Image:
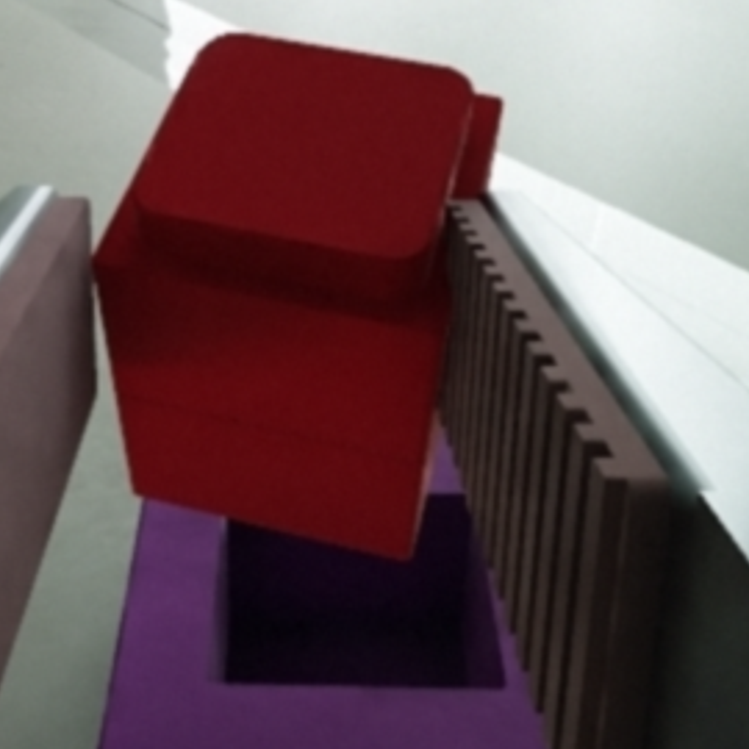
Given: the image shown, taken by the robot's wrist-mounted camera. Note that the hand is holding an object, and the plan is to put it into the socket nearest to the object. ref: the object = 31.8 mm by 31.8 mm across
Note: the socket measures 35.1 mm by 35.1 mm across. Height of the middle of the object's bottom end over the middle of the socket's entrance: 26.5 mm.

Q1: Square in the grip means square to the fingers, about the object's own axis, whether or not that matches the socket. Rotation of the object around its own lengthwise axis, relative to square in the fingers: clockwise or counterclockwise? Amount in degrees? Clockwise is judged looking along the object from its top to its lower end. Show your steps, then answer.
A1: Across its lower end, its midline runs from (176, 385) to (438, 444)
Square in the fingers, that would run from (169, 414) to (440, 413)
So it's rolled about 16° clockwise
So: clockwise, 16°
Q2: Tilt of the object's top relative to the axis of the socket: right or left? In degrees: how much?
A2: right, 1°
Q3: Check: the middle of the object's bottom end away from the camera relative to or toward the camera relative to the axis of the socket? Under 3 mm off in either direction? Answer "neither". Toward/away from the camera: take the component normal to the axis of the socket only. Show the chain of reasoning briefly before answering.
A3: Lower end at (304, 414), socket at (352, 579)
Gap along the axis ≈ 26.5 mm
Pushed straight in, it lands at (302, 580)
Its miss has a component of 2.7 px toward the camera
Scale that way ≈ 5.51 px/mm
Offset = 2.7 / 5.51 = 0.5 mm
So: neither
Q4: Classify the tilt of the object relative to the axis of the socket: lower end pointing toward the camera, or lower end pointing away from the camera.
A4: away
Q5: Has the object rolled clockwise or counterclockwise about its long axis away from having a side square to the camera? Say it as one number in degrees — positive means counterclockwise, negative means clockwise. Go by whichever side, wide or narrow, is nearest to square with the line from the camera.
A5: -14
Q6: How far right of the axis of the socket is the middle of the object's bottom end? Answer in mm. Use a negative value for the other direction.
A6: -6.4
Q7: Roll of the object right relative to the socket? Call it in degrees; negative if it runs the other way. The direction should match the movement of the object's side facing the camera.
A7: -14
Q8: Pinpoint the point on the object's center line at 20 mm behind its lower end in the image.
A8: (306, 302)
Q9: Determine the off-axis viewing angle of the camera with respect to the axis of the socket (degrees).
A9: 46°
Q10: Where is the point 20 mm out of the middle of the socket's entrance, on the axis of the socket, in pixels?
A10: (357, 457)
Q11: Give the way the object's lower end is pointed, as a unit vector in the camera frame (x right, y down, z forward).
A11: [0.01, 0.64, 0.77]
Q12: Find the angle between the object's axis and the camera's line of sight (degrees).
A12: 36°
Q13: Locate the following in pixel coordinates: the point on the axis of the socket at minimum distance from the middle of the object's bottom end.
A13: (358, 413)
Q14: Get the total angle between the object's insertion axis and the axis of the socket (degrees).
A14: 18°
